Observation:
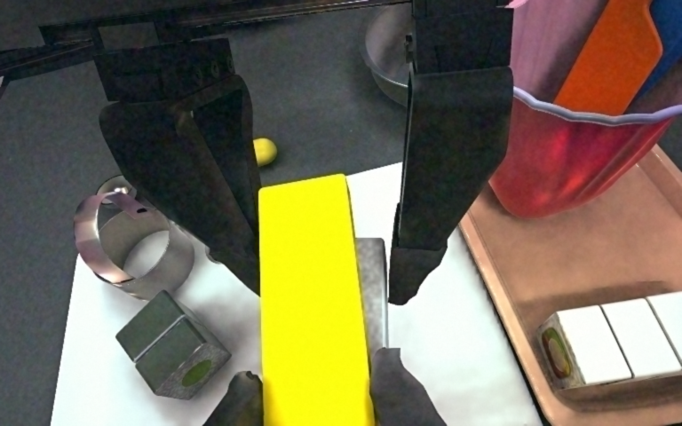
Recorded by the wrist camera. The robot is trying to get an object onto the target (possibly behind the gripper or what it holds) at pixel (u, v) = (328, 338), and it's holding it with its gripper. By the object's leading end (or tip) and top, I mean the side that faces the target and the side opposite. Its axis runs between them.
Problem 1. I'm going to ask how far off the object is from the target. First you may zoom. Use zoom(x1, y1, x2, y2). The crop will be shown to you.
zoom(120, 26, 520, 426)
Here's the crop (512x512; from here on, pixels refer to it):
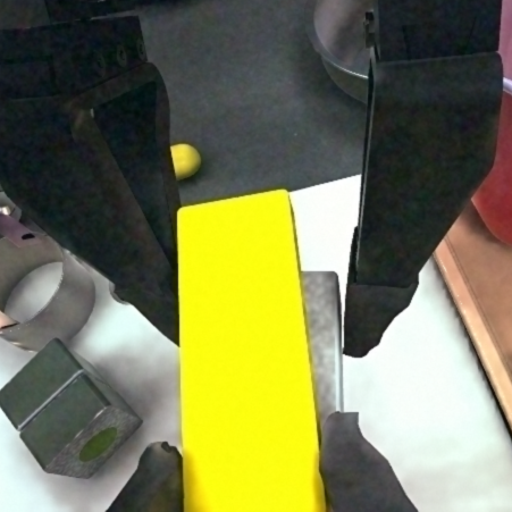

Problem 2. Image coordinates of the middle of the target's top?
[267, 399]

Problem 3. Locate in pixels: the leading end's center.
[254, 377]

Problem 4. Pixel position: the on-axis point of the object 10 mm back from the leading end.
[244, 369]

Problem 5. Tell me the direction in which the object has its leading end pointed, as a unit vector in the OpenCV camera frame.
[0.14, 0.41, 0.90]

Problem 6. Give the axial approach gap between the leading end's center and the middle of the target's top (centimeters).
2.1

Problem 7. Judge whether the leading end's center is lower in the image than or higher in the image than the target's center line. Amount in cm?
0.0 cm

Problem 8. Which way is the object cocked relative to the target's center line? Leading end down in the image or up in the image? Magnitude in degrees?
5.6° up

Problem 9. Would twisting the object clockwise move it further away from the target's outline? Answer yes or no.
No

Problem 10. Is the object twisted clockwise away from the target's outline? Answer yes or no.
No
